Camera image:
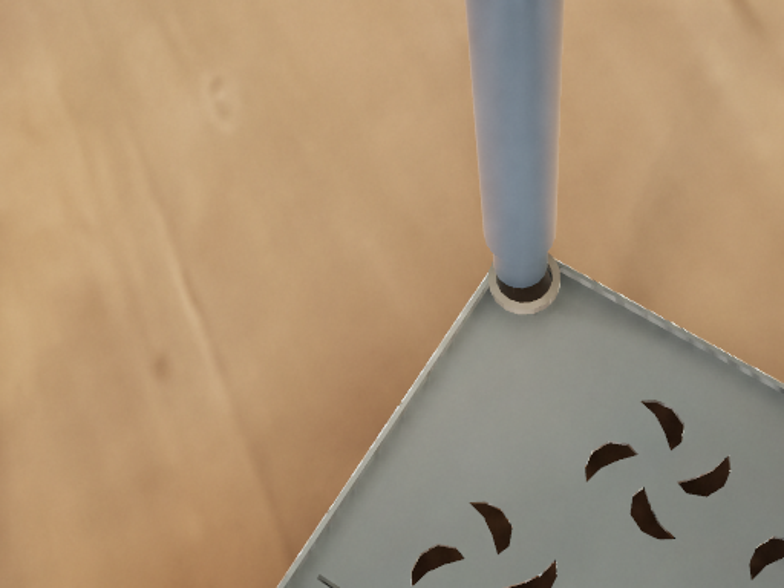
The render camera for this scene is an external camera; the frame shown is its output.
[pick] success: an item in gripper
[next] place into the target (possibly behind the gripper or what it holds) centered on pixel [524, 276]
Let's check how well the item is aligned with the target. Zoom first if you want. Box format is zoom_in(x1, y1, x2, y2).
zoom_in(420, 160, 590, 330)
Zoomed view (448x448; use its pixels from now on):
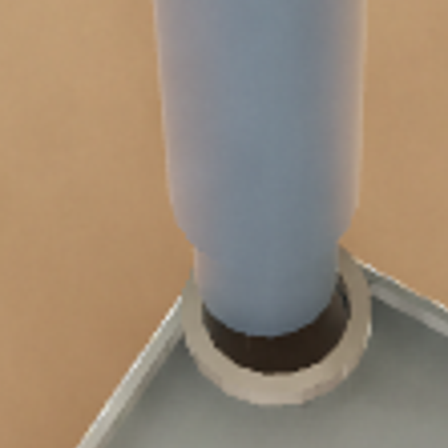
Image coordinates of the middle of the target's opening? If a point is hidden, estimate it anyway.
[275, 306]
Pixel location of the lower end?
[266, 271]
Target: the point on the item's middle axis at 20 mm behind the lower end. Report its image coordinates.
[264, 176]
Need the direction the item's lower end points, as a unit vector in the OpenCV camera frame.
[0.10, 0.38, 0.92]
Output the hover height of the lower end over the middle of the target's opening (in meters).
0.0005
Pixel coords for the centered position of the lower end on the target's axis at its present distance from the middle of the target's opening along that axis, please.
[275, 304]
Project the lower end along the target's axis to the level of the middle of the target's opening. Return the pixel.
[266, 274]
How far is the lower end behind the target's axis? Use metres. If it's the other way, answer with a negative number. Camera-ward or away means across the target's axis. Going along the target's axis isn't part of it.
0.0032
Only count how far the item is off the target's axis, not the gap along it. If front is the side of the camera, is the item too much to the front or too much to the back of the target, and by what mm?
Too much to the back, 3.2 mm.
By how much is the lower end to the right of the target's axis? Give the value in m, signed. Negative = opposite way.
-0.0007
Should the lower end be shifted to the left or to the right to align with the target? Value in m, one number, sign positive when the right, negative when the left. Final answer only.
0.0007
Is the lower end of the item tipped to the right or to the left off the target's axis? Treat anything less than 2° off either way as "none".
none
